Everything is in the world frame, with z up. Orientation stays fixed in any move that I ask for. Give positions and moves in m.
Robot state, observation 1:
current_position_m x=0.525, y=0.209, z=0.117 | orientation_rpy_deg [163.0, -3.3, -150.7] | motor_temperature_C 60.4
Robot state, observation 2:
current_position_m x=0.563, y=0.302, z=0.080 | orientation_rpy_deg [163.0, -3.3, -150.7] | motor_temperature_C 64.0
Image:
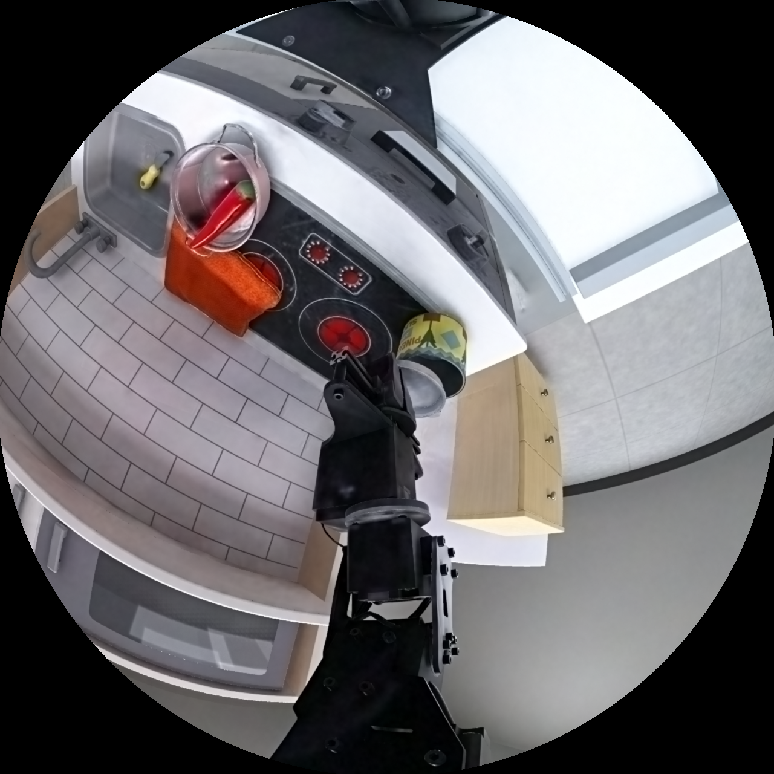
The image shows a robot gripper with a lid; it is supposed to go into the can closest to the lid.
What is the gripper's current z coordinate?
0.080
